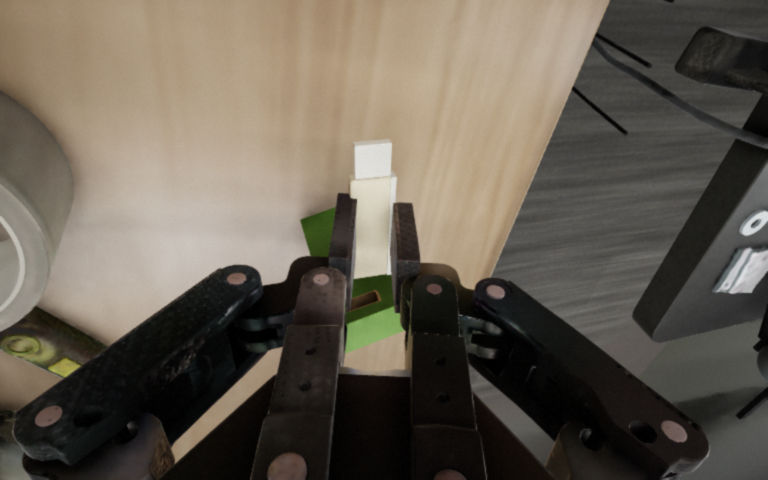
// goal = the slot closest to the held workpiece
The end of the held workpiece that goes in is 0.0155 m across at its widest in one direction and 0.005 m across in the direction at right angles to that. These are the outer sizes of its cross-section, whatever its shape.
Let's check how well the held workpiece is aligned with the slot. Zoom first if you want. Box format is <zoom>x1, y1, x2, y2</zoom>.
<zoom>280, 160, 480, 360</zoom>
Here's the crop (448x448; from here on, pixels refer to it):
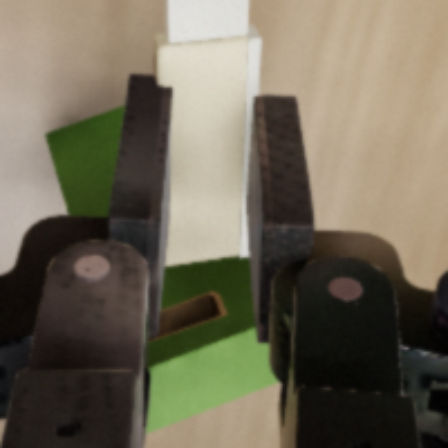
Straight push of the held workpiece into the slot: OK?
No. Tilt the held workpiece's tail end 13° left and 2° towards the camera, pivoting on its leading end. Twist it 3° counterclockwise, as seen from its tail end. Shift the held workpiece 8 mm left and 4 mm away from the camera. Then push it straight in.
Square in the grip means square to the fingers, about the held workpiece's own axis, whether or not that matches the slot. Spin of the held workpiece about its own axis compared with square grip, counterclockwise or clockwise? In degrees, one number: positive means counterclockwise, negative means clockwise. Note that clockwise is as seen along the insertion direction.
+14
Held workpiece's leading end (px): [203, 254]
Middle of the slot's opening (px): [176, 319]
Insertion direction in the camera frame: [0.19, 0.71, 0.68]
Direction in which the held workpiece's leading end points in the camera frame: [-0.02, 0.78, 0.62]
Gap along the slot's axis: 18 mm
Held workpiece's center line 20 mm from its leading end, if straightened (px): [177, 172]
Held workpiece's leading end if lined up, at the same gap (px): [152, 254]
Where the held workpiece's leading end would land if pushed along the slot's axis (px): [224, 319]
